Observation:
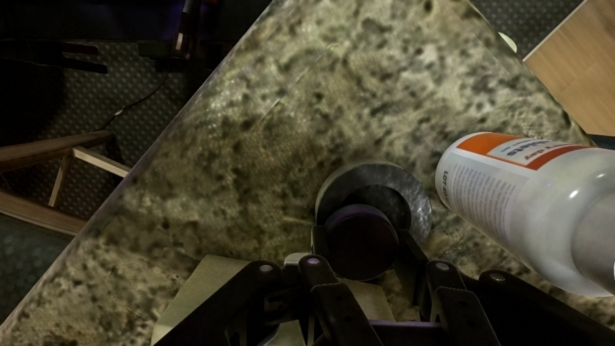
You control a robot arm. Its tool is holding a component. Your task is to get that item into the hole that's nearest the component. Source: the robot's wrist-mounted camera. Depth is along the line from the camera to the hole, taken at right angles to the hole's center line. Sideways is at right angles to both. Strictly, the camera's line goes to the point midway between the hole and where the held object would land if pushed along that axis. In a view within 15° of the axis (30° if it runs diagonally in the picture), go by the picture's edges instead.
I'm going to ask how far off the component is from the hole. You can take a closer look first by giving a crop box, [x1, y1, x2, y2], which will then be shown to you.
[280, 150, 460, 330]
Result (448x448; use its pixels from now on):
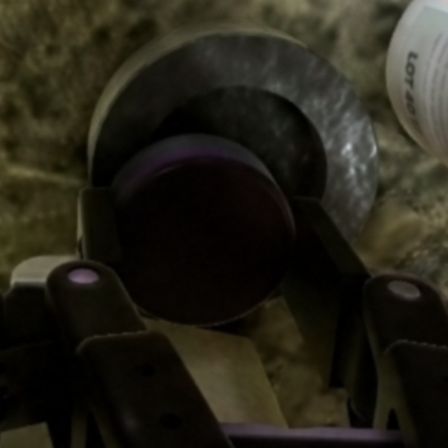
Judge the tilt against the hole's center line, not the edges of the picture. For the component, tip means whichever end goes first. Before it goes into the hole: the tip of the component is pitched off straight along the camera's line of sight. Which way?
Toward the lens
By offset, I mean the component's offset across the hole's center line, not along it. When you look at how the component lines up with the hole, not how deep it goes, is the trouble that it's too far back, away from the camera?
Yes
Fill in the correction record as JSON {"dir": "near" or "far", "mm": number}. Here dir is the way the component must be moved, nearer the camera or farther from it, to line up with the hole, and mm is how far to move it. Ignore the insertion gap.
{"dir": "near", "mm": 4}
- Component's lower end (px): (190, 215)
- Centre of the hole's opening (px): (234, 176)
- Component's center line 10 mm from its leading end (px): (198, 238)
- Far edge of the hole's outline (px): (268, 254)
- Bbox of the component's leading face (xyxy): [102, 132, 278, 293]
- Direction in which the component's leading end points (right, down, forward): [-0.02, -0.27, 0.96]
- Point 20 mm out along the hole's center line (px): (254, 212)
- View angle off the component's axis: 29.0 degrees
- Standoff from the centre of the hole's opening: 1 mm
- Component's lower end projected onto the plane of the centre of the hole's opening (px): (189, 213)
